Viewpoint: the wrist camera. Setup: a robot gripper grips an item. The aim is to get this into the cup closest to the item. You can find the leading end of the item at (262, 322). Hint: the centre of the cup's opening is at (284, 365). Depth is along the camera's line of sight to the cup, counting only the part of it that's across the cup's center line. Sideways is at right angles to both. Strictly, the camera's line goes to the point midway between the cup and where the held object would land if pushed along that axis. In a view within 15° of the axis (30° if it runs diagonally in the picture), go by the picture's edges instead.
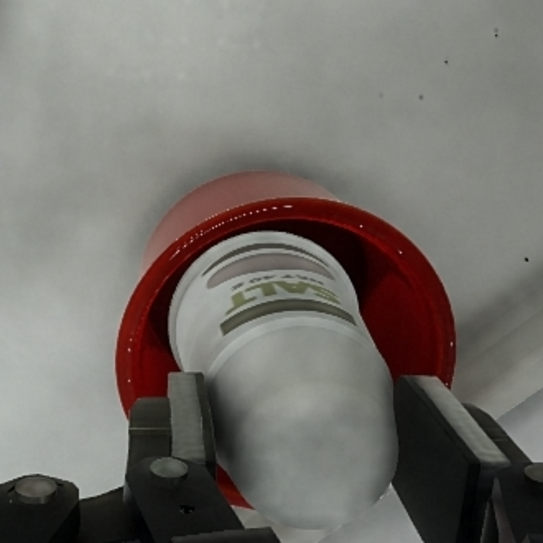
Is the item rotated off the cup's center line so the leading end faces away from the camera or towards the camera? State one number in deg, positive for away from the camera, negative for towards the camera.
-1
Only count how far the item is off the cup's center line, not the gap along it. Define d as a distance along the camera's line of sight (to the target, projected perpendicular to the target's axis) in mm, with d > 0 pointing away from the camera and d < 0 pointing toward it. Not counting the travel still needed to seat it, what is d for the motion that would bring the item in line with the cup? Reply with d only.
21
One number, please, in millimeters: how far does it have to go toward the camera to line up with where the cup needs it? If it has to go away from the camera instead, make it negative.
-21 mm
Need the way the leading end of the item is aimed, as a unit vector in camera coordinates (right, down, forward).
[0.02, -0.36, 0.93]
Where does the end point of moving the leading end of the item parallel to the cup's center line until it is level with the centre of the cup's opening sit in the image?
(252, 297)
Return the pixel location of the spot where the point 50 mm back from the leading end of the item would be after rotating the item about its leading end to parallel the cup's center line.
(295, 410)
